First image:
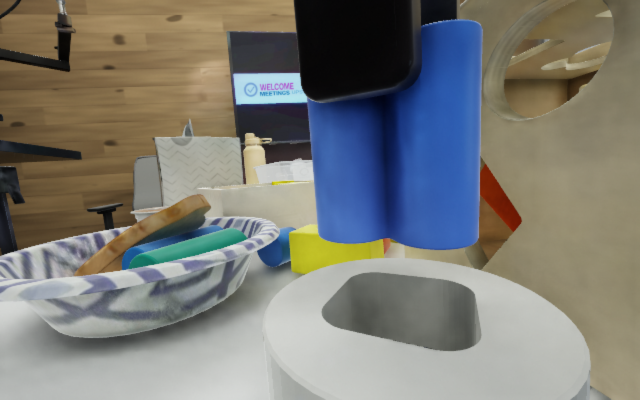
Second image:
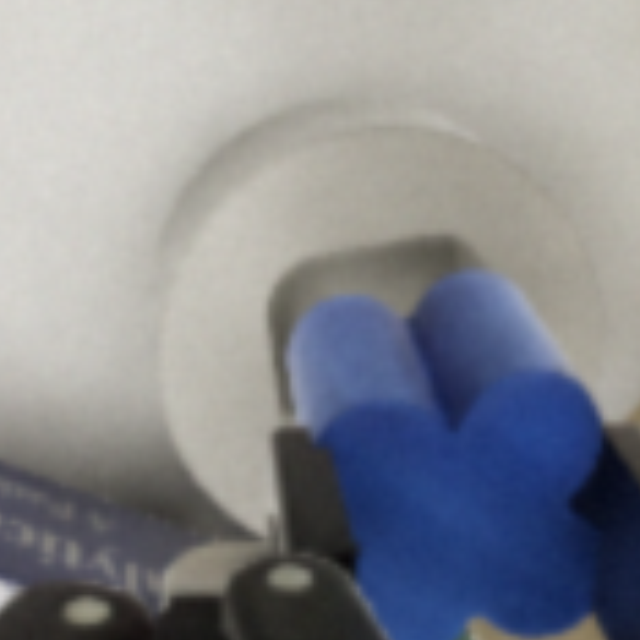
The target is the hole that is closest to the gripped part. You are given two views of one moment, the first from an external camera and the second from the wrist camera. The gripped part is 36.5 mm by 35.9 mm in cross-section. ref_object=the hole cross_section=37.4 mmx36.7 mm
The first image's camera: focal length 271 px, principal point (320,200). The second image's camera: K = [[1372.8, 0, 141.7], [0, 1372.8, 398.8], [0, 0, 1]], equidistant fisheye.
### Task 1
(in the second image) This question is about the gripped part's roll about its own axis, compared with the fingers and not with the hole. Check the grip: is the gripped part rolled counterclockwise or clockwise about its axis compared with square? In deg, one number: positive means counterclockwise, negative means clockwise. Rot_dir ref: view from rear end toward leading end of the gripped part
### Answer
11
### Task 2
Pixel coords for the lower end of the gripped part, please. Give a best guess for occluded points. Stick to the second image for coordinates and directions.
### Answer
(419,399)
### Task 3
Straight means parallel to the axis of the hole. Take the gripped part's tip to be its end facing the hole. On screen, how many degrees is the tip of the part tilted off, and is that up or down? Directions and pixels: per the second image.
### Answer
2°, up
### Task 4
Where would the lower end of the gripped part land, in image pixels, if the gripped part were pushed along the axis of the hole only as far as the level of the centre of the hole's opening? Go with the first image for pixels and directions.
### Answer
(399,299)
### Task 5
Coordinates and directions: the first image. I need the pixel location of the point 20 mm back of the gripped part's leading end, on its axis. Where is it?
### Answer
(393,148)
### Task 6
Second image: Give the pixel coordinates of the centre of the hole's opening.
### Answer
(387,356)
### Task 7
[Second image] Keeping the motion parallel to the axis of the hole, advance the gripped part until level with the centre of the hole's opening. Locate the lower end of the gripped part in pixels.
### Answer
(390,354)
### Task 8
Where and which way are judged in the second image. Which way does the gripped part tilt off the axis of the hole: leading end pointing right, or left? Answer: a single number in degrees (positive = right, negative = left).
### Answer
4
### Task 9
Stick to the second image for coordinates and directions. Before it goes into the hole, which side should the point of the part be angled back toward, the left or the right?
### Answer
It should be angled back toward the left.
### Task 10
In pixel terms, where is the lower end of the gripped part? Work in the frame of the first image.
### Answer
(396,223)
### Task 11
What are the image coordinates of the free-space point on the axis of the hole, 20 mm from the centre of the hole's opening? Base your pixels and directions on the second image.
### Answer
(414,399)
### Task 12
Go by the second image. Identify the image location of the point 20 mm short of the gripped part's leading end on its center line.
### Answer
(441,456)
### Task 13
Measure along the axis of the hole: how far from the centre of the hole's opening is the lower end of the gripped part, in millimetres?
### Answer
21.1 mm
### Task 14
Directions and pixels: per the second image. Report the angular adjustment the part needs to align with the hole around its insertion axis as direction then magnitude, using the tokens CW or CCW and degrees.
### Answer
CW 3
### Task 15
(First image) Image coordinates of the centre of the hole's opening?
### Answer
(399,300)
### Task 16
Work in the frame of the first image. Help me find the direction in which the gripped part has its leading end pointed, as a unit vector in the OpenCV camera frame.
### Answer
[0.08, 0.98, 0.18]
